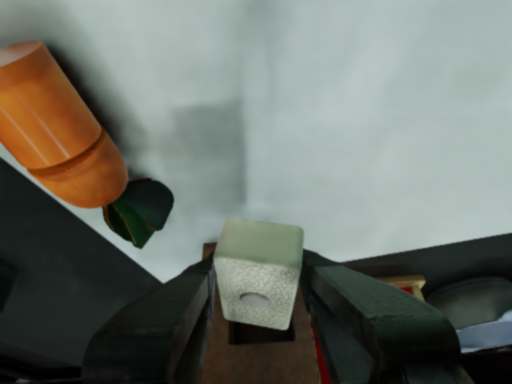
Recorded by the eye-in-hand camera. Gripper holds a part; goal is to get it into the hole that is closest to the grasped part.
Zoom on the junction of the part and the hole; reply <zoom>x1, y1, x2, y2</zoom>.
<zoom>160, 214, 330, 384</zoom>
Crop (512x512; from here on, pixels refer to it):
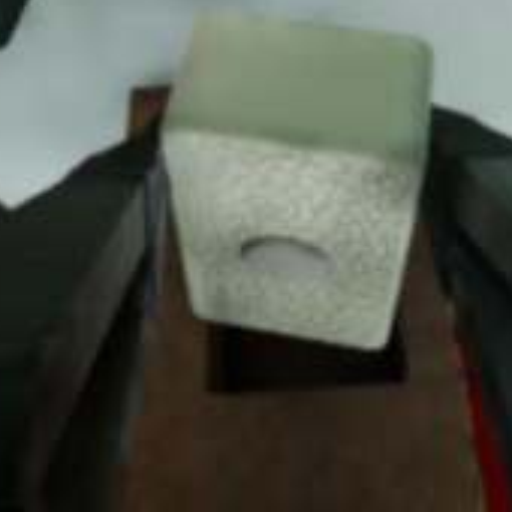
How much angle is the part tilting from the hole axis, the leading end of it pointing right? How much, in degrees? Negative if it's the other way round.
-4
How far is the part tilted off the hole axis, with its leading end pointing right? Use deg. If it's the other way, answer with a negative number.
-4
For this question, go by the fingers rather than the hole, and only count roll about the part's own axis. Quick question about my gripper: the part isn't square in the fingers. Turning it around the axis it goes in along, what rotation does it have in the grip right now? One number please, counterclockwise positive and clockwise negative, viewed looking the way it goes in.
-13°
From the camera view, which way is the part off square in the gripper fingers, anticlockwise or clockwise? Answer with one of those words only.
clockwise
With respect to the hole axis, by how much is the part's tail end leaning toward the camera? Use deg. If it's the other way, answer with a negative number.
-2
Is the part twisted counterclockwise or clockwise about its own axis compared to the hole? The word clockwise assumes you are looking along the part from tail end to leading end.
clockwise
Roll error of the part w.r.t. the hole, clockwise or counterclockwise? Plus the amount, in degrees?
clockwise, 13°
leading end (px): (297, 280)
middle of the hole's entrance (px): (304, 321)
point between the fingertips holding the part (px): (290, 117)
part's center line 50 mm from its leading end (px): (293, 154)
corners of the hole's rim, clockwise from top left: (208, 267), (394, 254), (410, 381), (205, 395)
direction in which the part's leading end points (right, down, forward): [0.02, 0.70, 0.72]
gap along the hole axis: 25 mm
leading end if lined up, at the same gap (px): (296, 281)
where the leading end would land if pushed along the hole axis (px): (304, 320)
